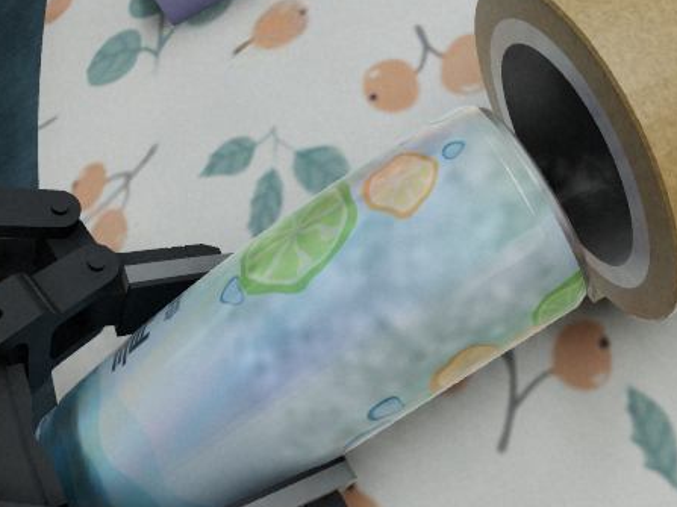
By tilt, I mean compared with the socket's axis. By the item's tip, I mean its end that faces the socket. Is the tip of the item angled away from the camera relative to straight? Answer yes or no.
no
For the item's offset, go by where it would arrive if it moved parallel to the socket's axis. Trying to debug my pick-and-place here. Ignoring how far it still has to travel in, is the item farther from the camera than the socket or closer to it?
Farther
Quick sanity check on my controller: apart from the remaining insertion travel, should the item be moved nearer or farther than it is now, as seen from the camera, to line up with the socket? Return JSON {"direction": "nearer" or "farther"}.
{"direction": "nearer"}
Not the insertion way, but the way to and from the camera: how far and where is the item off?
7 mm too far from the camera
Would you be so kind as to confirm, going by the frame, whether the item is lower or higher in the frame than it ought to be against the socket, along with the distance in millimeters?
Lower, 5 mm
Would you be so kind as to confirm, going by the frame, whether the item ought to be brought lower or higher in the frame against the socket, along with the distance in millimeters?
Higher, 5 mm
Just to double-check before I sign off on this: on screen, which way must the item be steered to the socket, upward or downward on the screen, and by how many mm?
Upward, 5 mm
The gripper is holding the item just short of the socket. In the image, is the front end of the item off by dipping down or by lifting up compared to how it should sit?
up
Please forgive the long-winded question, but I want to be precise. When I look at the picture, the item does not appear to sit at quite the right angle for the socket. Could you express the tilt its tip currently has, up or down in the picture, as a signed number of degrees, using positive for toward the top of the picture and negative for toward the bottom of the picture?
+3°
